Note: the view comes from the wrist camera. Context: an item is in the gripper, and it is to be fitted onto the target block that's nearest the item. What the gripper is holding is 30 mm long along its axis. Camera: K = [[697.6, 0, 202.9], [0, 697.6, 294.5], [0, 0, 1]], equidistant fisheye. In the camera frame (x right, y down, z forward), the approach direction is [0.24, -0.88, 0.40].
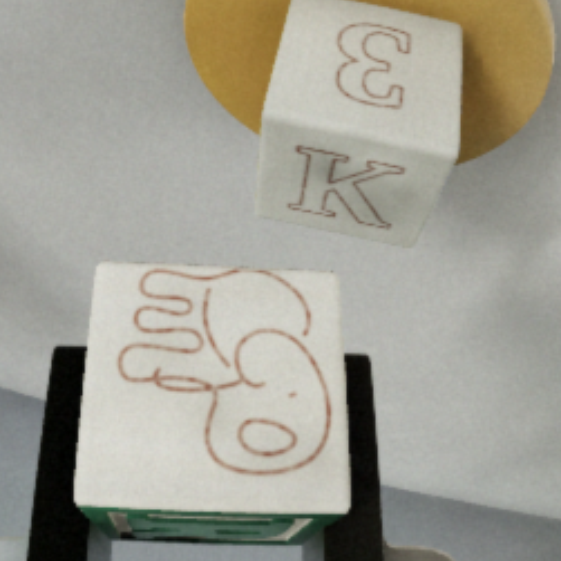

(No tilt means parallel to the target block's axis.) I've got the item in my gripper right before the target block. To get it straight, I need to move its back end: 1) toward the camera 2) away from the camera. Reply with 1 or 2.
2
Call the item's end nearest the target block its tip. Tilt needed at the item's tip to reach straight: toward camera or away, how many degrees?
Toward, 3°
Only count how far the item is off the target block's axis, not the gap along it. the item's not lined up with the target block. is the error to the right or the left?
to the left
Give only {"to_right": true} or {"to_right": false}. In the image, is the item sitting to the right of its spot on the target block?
{"to_right": false}
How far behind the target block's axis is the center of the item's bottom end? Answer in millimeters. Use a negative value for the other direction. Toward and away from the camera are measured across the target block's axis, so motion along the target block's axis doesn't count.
-4.1
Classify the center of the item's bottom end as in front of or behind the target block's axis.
In front
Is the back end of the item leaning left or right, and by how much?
Right, 12°
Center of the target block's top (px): (346, 189)
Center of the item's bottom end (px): (212, 314)
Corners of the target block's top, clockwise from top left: (259, 113), (461, 156), (413, 252), (252, 218)
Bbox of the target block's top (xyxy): [252, 113, 461, 252]
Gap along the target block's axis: 28.4 mm
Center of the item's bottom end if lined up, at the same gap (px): (317, 349)
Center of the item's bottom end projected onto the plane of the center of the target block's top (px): (254, 155)
